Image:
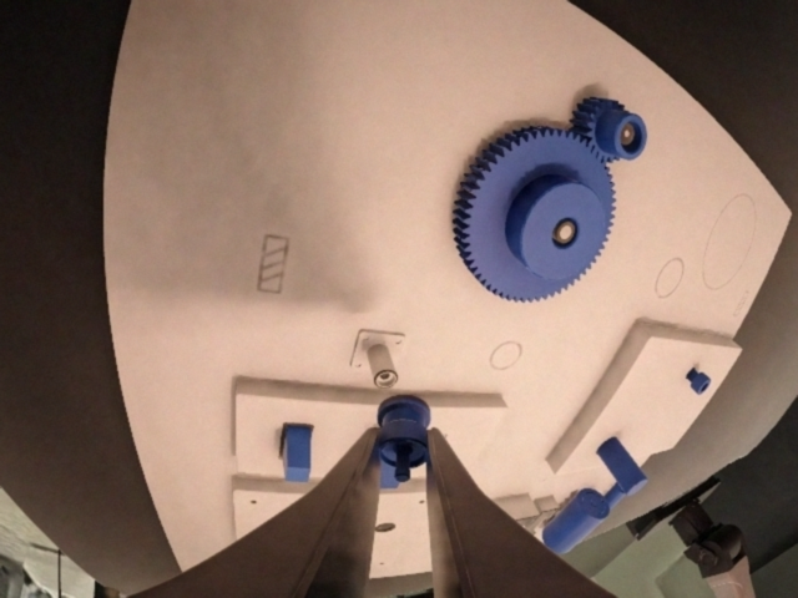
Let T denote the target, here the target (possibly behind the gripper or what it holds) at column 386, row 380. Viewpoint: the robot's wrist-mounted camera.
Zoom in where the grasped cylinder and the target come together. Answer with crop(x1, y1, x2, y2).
crop(290, 230, 570, 510)
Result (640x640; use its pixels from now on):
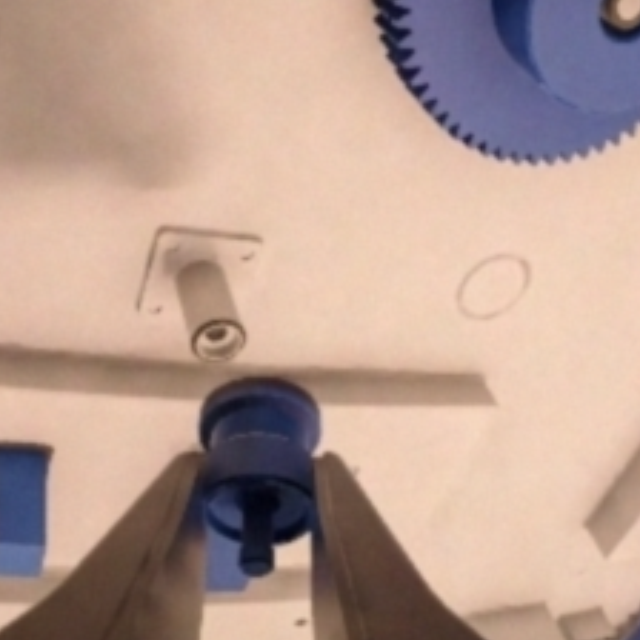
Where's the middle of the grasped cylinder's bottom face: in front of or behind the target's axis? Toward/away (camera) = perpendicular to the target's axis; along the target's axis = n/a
in front
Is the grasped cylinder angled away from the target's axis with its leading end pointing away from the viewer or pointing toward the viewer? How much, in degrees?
4° away
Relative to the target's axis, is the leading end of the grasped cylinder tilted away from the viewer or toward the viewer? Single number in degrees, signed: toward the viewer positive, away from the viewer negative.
-4
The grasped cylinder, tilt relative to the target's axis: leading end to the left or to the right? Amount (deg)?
14° right
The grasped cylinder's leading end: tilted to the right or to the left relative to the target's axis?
right
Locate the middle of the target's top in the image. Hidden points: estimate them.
[219, 342]
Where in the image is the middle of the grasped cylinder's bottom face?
[260, 416]
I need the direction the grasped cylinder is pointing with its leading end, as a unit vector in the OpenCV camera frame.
[0.03, -0.49, 0.87]
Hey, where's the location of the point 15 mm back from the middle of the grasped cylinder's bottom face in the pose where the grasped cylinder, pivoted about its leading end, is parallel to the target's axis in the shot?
[292, 512]
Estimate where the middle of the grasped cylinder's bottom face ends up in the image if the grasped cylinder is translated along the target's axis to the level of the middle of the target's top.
[218, 291]
